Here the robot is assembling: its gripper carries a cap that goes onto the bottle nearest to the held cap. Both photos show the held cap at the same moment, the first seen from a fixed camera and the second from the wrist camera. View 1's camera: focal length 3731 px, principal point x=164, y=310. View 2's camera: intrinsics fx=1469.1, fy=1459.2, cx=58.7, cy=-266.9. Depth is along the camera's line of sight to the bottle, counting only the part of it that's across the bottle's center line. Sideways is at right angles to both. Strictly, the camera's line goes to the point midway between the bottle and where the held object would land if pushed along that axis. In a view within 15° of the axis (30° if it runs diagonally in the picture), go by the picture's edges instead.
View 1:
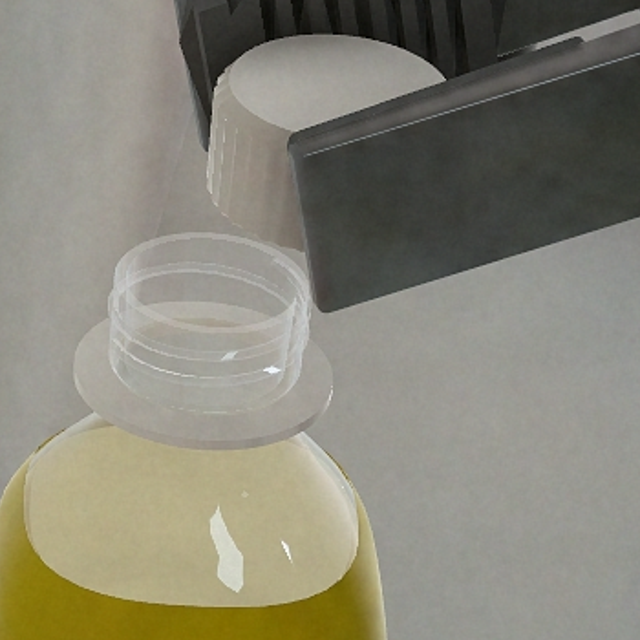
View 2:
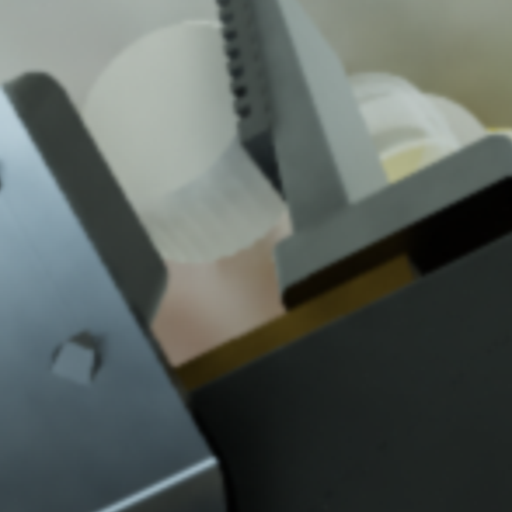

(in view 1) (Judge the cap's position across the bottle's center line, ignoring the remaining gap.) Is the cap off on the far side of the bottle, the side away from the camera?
No
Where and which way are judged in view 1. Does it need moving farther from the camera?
Yes.
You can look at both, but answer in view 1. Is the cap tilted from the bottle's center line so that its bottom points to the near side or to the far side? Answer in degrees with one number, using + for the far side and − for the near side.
0
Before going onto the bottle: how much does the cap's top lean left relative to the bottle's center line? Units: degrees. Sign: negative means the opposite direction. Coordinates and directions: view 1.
0
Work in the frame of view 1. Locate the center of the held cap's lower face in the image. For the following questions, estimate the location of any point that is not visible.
x=328, y=194
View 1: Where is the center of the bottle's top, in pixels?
x=211, y=281
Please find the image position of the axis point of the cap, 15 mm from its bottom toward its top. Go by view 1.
x=339, y=88
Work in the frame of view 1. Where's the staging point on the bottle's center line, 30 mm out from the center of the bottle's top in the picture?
x=230, y=76
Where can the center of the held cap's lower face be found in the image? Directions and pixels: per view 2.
x=216, y=164
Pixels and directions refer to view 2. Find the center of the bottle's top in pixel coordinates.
x=355, y=145
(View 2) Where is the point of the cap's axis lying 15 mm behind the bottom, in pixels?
x=163, y=108
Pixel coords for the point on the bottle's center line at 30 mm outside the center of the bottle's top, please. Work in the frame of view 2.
x=263, y=36
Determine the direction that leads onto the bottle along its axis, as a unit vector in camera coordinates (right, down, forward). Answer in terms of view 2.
[0.53, 0.66, 0.53]
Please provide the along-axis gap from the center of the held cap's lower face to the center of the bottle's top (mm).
20.3 mm
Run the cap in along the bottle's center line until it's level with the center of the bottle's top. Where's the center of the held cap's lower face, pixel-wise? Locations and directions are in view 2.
x=282, y=233
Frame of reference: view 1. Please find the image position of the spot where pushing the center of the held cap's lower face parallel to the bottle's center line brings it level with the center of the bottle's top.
x=313, y=334
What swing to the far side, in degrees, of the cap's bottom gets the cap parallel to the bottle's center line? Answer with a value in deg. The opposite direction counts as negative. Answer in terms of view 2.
1
